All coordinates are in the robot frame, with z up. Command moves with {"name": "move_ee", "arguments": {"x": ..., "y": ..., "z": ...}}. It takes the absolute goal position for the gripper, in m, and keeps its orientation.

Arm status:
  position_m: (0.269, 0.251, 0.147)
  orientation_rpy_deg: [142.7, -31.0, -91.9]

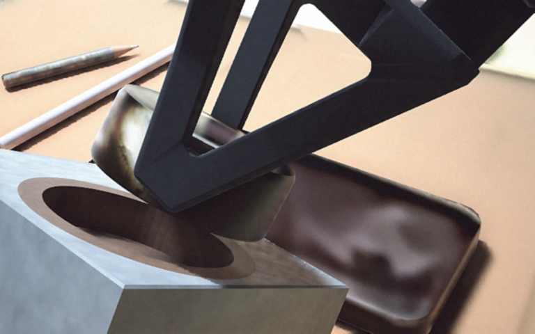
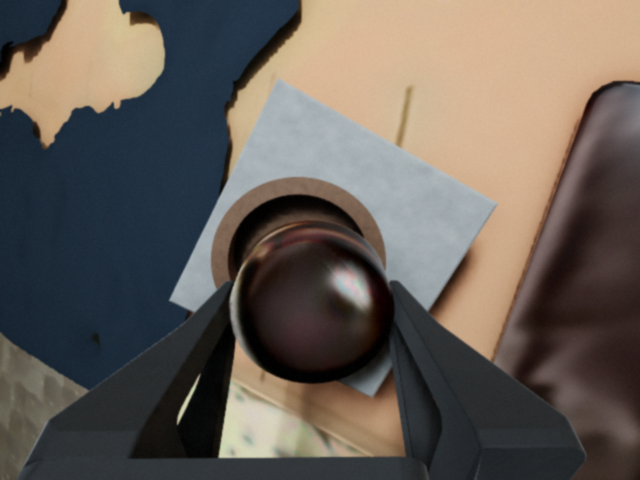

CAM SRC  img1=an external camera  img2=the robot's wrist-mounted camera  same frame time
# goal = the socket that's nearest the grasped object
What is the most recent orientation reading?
[142.7, -31.0, -91.9]

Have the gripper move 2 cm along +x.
{"name": "move_ee", "arguments": {"x": 0.289, "y": 0.251, "z": 0.147}}
